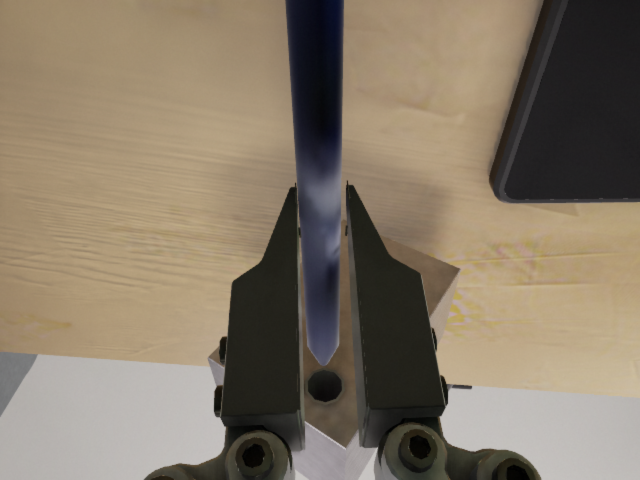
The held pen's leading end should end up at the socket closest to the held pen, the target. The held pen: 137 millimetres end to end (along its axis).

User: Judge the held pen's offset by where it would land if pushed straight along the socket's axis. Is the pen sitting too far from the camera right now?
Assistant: Yes
